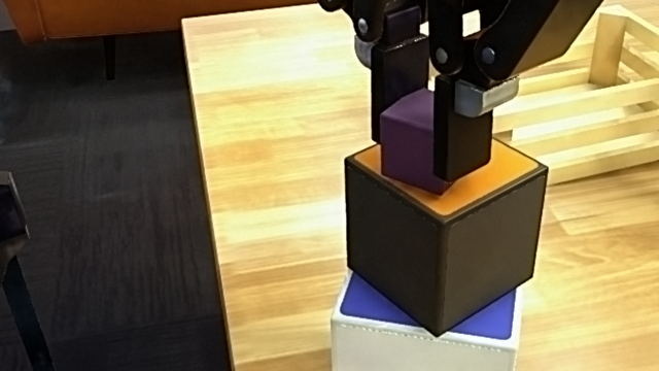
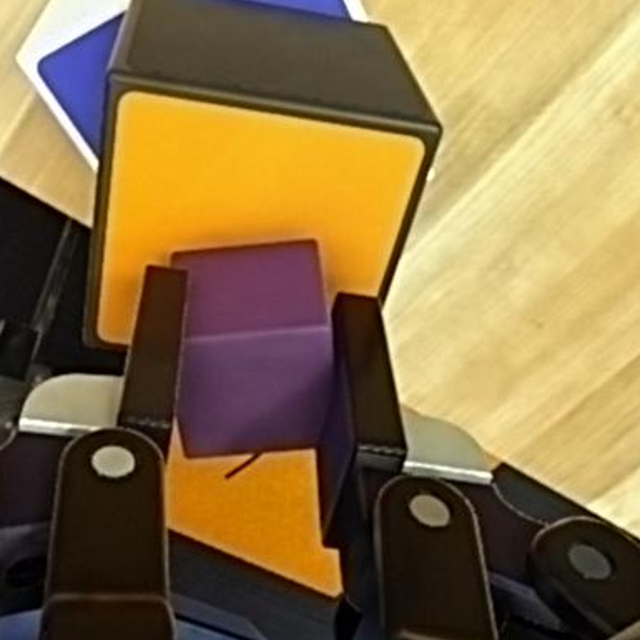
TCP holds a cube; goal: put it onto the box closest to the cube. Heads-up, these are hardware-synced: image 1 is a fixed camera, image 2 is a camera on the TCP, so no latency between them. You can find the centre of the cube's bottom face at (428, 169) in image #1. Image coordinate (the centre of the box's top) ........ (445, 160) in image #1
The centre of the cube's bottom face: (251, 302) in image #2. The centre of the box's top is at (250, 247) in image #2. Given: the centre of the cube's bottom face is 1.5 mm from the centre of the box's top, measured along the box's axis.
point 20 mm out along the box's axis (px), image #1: (447, 113)
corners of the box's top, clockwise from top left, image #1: (342, 156), (446, 110), (551, 165), (443, 223)
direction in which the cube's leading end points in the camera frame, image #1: [0.05, 0.83, 0.56]
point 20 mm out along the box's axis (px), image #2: (254, 316)
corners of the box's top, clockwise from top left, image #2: (104, 71), (448, 127), (361, 382), (81, 349)
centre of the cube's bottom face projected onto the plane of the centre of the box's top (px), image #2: (250, 297)
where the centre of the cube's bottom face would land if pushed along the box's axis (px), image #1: (428, 173)
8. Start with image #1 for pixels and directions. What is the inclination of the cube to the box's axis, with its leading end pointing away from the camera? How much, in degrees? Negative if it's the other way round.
-0.4
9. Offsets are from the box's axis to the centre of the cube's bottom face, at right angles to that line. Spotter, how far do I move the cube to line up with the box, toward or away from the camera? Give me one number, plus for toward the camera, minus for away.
-9 mm
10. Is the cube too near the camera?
Yes
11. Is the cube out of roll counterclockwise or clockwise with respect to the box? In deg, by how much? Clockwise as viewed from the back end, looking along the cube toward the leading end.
counterclockwise, 16.2 degrees
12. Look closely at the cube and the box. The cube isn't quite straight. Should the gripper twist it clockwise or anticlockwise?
clockwise
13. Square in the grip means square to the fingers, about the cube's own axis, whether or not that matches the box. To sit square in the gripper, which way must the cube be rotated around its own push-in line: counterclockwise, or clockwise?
It must be rotated clockwise, by 15.8 degrees.
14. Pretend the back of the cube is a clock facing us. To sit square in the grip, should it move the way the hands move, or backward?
It should move the way the hands move, 15.8°.
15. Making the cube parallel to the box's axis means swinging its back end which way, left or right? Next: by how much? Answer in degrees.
right, 0.9 degrees
